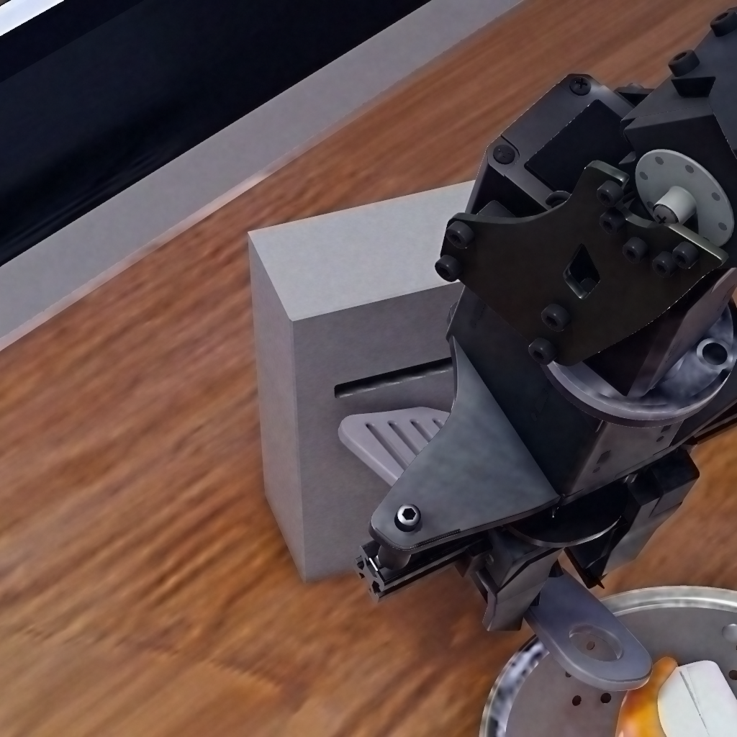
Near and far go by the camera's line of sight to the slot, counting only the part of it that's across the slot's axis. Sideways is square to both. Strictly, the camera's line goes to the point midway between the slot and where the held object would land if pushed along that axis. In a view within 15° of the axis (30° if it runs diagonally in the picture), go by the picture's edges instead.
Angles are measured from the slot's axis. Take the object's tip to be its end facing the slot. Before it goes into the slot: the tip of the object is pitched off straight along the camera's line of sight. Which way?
Toward the lens

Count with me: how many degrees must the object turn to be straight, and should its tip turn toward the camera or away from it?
4.8 degrees, away from the camera.

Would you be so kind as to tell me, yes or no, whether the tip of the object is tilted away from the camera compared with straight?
No

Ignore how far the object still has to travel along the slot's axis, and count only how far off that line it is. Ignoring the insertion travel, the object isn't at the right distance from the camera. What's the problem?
It's too far from the camera.

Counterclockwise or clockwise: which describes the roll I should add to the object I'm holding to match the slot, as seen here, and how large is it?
Counterclockwise, 23.8°.

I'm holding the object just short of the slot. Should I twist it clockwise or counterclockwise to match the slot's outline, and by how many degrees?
Counterclockwise, 23.8 degrees.

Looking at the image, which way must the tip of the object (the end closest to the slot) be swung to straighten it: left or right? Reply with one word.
right

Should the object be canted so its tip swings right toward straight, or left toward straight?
Right

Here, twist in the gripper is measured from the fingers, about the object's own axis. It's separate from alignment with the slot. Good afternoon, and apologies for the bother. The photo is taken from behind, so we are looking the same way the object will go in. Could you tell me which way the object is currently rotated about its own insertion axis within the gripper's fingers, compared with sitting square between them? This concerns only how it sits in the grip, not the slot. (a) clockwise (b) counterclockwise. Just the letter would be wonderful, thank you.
a

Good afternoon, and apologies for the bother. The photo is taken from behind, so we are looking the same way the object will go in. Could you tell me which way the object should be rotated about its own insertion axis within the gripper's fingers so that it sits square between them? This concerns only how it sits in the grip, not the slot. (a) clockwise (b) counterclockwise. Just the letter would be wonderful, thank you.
b

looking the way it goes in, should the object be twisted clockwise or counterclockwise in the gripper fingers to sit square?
counterclockwise

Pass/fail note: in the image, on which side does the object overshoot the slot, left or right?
Left

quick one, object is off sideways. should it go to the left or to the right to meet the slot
to the right
